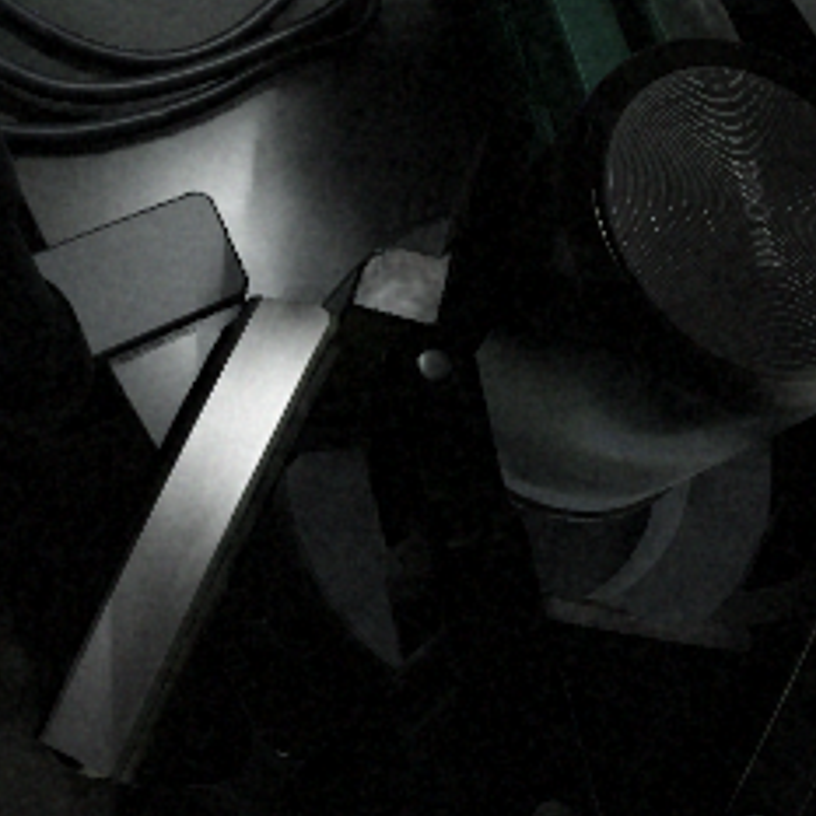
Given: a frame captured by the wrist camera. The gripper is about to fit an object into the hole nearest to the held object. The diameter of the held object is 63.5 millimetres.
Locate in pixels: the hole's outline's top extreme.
[550, 297]

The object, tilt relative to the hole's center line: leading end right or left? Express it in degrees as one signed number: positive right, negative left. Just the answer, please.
0

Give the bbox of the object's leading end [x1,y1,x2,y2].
[417, 214, 716, 521]

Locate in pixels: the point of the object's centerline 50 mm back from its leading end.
[695, 262]

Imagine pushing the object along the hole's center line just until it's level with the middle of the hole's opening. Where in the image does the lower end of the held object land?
[551, 378]

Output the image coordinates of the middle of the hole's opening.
[546, 449]

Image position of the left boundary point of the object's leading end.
[416, 339]

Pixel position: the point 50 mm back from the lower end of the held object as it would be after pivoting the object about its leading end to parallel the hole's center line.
[694, 272]

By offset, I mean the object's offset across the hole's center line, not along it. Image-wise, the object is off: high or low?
High

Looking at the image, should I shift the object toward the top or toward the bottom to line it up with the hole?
Shift it toward the bottom of the image.

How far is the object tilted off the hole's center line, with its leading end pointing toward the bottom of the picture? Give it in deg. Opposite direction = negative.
2

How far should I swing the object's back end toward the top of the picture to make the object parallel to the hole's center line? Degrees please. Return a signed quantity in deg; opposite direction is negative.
-2

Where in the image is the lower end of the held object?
[575, 360]
